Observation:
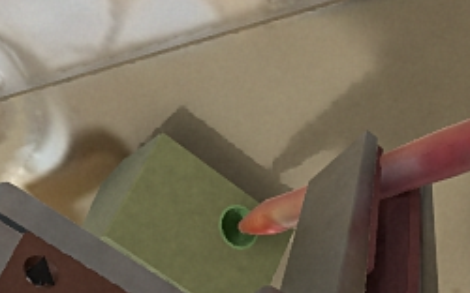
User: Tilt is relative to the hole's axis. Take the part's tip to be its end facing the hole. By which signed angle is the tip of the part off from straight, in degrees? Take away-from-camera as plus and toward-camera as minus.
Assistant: +5.4°
